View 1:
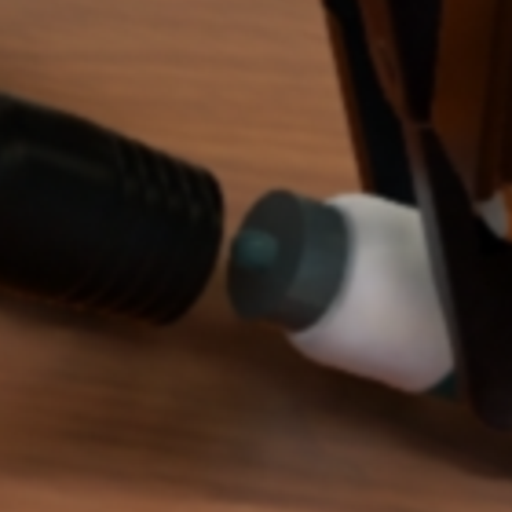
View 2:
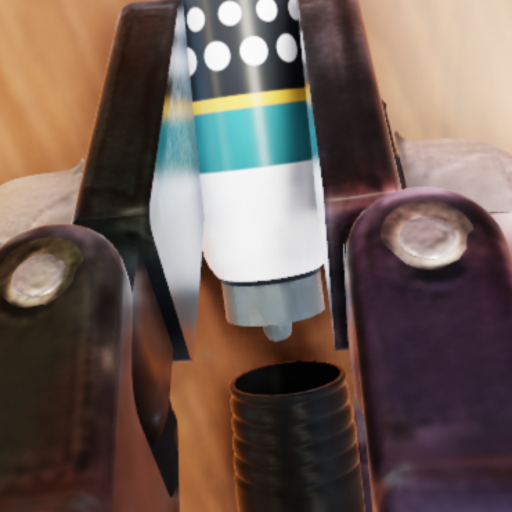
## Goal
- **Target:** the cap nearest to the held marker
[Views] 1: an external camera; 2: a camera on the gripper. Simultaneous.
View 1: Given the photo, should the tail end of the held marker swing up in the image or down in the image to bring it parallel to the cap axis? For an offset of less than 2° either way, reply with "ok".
ok

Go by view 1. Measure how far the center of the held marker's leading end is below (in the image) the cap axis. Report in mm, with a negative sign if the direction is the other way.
-1.8

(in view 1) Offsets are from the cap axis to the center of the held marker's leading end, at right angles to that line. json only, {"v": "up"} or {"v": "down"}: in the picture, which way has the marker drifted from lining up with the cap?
{"v": "up"}

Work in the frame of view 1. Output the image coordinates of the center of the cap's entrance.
(177, 247)

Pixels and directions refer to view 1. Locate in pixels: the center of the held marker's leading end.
(232, 244)

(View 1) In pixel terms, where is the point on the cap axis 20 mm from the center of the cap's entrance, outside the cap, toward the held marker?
(351, 303)

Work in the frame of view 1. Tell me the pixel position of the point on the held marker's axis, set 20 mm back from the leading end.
(406, 298)

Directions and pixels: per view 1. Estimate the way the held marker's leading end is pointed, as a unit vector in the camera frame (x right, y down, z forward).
[-0.84, -0.25, -0.48]

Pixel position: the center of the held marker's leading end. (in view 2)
(279, 341)

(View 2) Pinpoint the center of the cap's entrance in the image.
(287, 377)

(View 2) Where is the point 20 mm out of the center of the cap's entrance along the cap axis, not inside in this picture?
(268, 227)

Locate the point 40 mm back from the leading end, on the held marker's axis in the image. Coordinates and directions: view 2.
(238, 27)

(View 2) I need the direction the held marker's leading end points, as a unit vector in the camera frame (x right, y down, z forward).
[0.13, 0.99, 0.11]

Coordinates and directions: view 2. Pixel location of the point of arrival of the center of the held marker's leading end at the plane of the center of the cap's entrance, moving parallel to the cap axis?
(284, 381)

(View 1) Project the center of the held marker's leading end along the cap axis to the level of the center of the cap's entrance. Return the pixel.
(185, 229)
